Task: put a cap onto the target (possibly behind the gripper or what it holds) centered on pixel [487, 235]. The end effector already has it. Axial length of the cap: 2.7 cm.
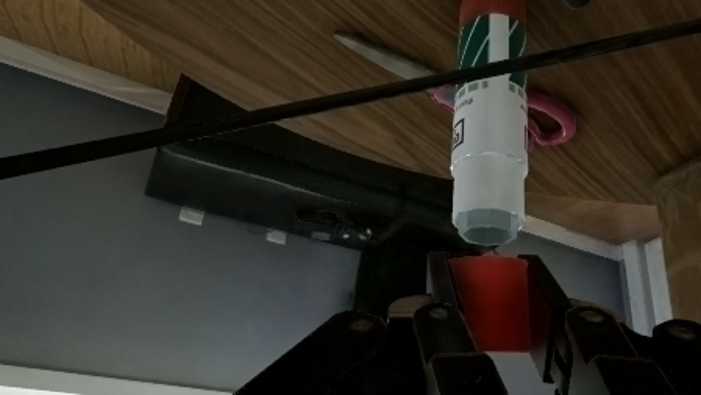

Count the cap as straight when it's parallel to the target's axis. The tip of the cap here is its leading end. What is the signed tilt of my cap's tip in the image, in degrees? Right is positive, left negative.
-3°
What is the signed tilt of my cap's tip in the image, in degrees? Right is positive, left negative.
-3°
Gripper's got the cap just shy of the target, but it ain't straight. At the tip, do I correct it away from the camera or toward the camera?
Away
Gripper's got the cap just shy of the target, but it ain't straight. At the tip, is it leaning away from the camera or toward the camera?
Toward
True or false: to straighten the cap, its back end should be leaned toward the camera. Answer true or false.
true
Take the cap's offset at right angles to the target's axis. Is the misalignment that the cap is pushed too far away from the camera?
No
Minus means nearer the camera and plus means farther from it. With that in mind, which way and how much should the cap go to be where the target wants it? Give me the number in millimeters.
+2.4 mm
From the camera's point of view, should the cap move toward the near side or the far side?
Toward the far side.
